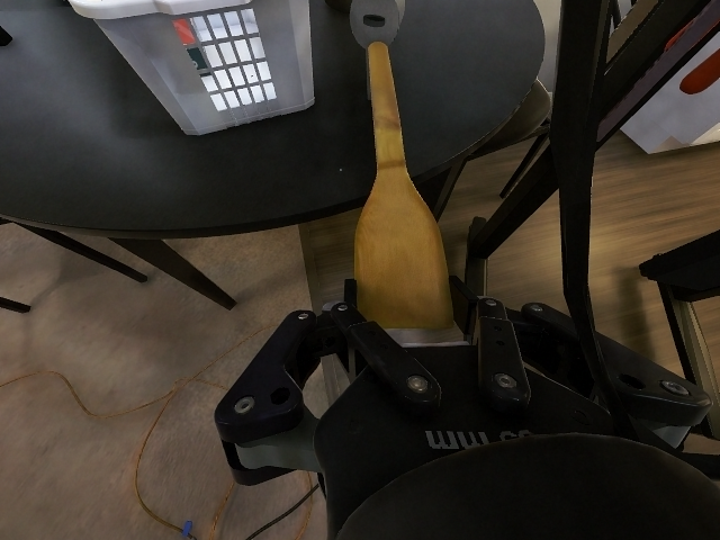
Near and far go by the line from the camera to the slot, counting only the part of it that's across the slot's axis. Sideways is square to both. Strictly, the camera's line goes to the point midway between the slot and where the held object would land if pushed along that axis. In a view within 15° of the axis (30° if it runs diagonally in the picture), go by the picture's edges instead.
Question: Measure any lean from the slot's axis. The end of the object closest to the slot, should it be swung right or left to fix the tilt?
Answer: It should be swung right.
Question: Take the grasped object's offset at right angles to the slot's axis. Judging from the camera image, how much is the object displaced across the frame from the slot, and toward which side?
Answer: 12.6 mm toward the right
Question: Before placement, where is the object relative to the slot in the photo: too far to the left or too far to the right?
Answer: It's too far to the right.
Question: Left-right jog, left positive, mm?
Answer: 12.6 mm
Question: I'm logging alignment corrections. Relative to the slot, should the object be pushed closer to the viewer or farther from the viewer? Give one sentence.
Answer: It should be pushed closer to the viewer.
